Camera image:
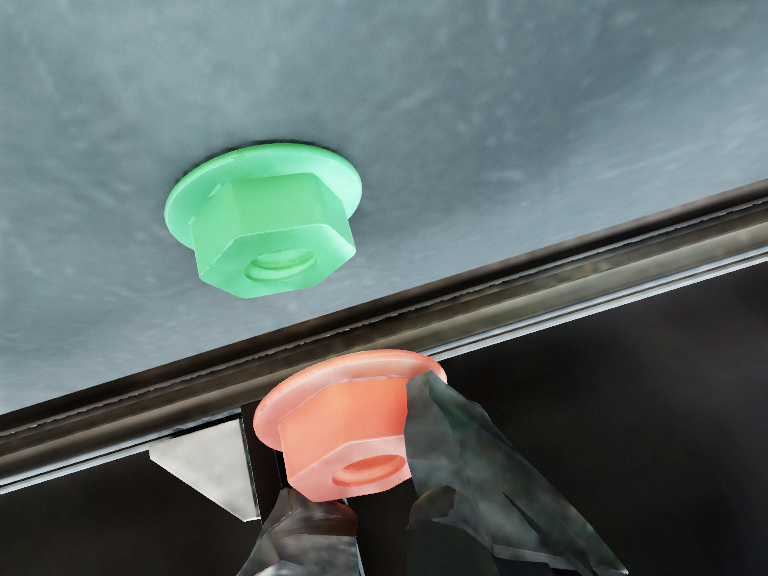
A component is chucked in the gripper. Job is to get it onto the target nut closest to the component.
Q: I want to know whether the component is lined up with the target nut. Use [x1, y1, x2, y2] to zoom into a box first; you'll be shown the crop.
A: [80, 160, 470, 550]
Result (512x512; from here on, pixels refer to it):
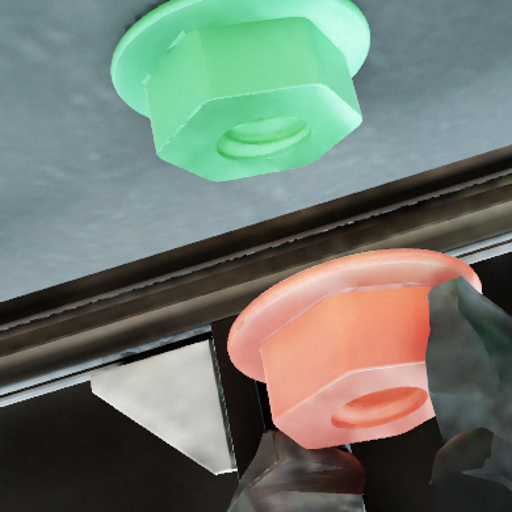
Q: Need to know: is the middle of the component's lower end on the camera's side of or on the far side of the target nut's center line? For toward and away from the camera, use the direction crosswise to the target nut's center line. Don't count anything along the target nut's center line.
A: Far side
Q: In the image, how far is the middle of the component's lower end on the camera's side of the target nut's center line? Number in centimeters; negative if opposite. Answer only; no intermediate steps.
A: -1.17
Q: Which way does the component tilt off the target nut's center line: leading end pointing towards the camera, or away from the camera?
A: Away
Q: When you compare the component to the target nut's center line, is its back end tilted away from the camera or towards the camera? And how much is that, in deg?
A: 15° towards
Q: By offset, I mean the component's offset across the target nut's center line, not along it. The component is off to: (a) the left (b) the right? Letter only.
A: b
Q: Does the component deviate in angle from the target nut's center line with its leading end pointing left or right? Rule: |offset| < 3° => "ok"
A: ok
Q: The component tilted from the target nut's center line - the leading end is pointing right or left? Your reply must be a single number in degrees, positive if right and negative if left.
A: 1
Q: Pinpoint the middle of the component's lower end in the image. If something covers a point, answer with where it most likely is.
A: (356, 317)
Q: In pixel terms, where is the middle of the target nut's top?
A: (264, 140)
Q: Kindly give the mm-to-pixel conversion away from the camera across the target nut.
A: 3.3
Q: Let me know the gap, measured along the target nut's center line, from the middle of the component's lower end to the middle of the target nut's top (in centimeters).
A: 2.31
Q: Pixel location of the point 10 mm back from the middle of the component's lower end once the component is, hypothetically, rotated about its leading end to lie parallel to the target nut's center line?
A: (376, 392)
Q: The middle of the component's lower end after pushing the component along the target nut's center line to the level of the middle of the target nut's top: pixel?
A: (317, 163)
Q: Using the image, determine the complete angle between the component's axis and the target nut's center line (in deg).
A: 15
